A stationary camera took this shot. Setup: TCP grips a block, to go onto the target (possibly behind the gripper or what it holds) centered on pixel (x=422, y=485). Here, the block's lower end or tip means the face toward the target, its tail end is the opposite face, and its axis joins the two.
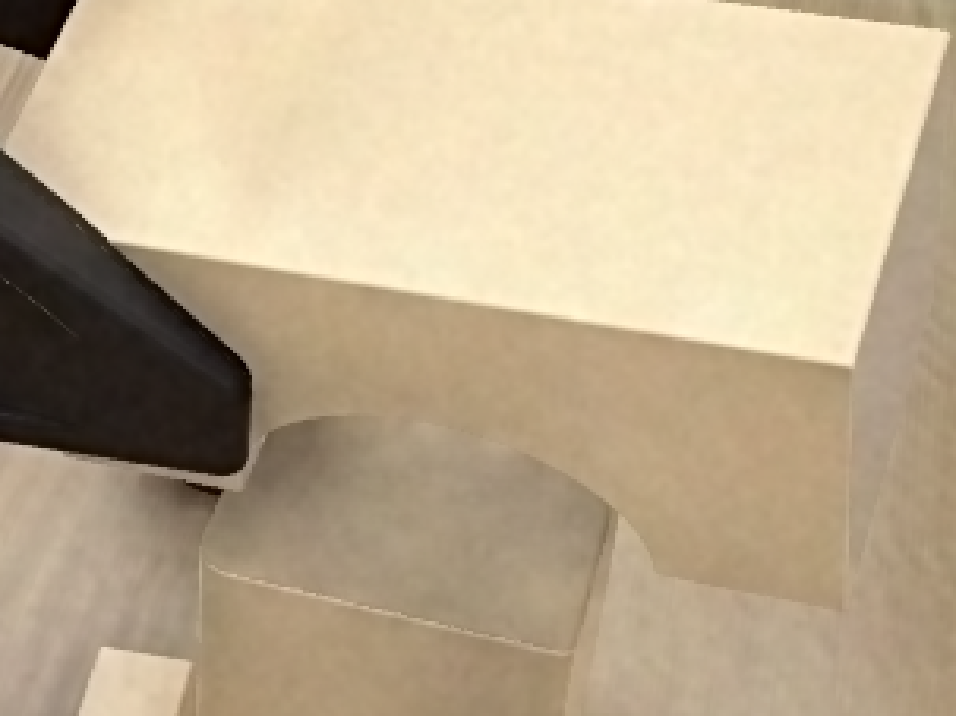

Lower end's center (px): [491, 380]
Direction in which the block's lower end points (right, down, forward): [0.17, 0.53, 0.83]
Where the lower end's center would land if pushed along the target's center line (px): [479, 478]
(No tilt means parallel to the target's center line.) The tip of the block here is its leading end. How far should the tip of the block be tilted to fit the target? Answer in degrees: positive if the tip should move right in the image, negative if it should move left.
-10°
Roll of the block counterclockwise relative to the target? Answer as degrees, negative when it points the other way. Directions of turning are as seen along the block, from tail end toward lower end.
-4
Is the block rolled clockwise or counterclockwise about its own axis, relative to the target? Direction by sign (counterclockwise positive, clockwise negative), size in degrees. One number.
-4
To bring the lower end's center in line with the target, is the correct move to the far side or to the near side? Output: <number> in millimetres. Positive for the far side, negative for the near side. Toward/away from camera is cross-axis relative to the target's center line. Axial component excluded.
-1
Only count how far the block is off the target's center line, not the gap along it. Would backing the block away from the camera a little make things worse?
Yes
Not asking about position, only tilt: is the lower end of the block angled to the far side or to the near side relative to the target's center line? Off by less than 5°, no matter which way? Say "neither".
Far side
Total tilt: 15°
